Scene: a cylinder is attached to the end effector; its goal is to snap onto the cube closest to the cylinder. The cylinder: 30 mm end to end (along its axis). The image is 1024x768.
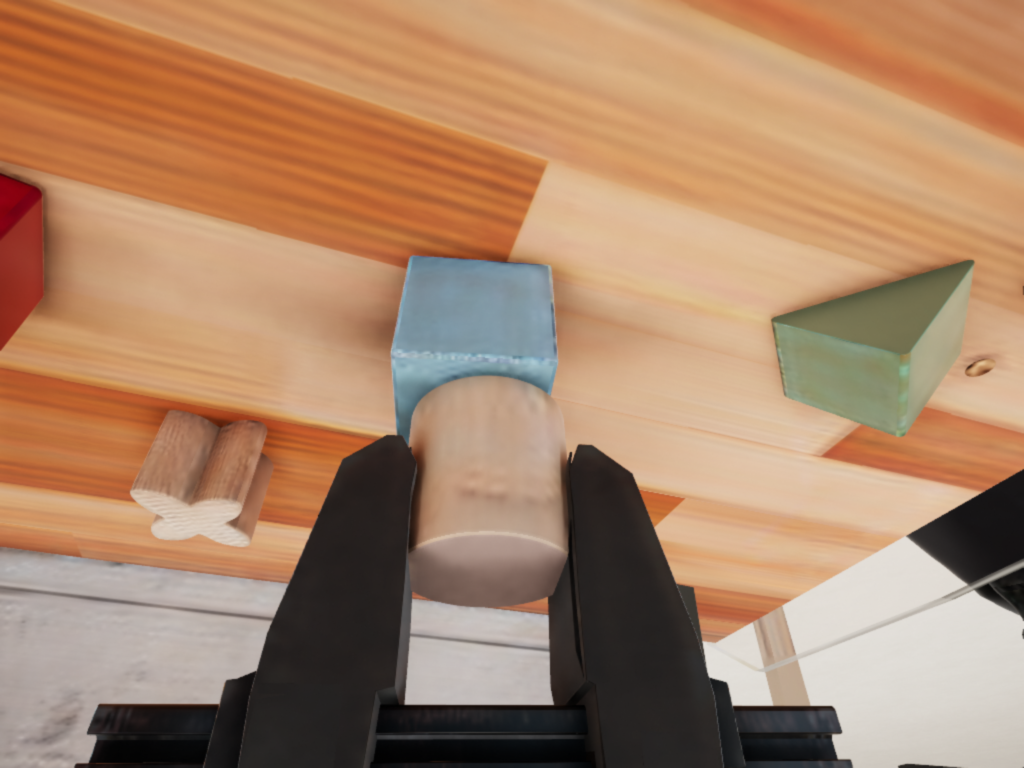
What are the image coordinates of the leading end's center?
(488, 423)

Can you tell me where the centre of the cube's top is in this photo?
(471, 412)

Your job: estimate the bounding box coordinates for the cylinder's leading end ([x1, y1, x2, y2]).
[412, 373, 563, 464]

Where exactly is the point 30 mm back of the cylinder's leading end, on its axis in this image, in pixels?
(486, 573)

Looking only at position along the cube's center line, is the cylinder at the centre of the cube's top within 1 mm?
Yes

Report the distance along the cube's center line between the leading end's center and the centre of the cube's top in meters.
0.0005 m

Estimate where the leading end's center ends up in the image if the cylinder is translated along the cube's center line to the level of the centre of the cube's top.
(488, 421)

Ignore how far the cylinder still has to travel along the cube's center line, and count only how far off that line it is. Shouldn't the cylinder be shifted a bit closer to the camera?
Yes

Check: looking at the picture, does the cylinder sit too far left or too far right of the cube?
Too far right

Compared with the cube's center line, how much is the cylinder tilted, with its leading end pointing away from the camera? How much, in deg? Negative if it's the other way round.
-1

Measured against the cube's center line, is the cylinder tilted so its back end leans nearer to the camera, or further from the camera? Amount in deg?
Further, 1°
